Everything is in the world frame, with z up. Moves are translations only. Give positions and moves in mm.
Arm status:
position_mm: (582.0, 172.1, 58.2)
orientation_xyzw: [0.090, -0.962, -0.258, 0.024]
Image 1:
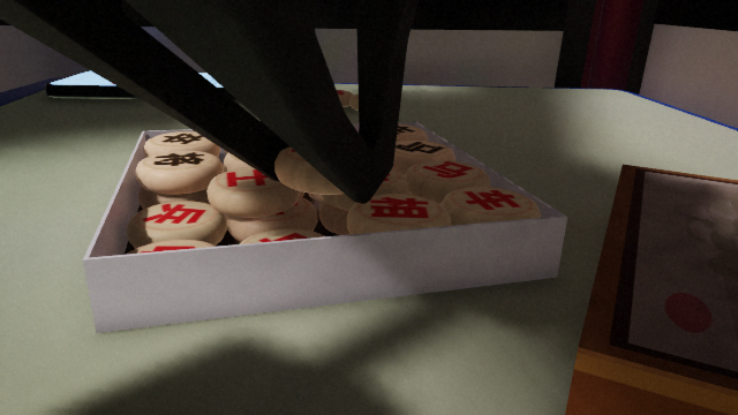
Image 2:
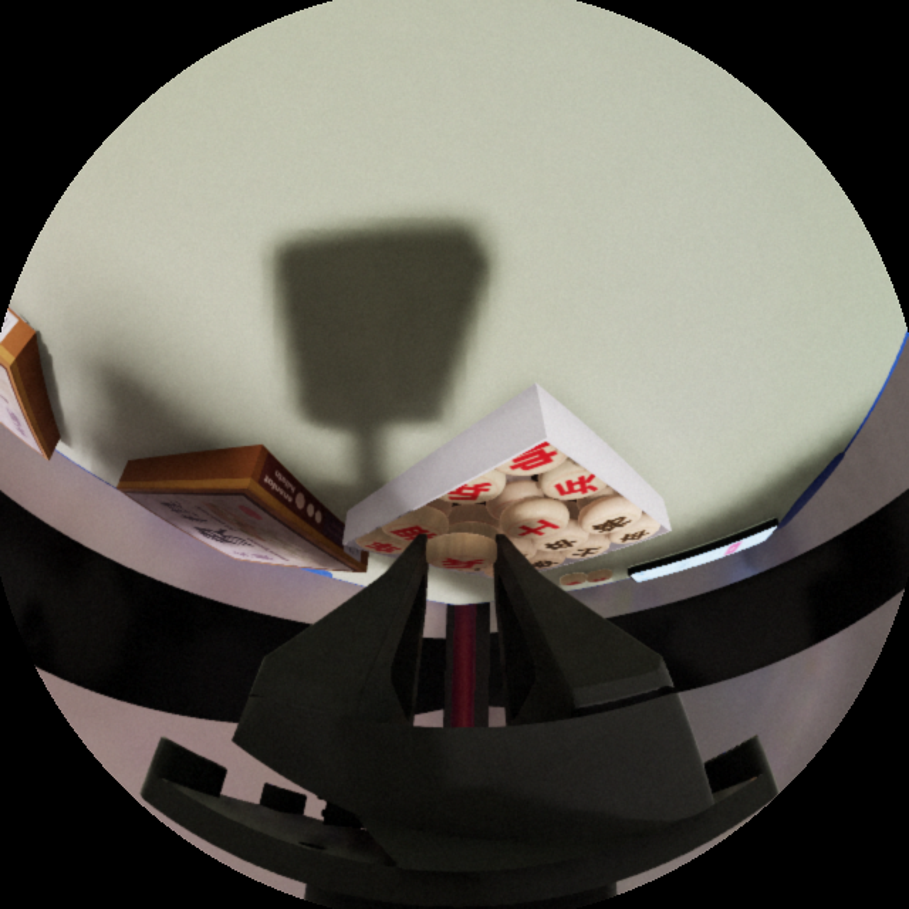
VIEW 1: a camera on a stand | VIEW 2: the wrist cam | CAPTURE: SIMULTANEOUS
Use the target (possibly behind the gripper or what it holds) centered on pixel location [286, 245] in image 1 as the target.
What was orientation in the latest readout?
[0.090, -0.962, -0.258, 0.024]
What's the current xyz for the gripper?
(582.0, 172.1, 58.2)
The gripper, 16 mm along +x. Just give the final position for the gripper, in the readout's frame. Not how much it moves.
(598.0, 172.1, 58.2)
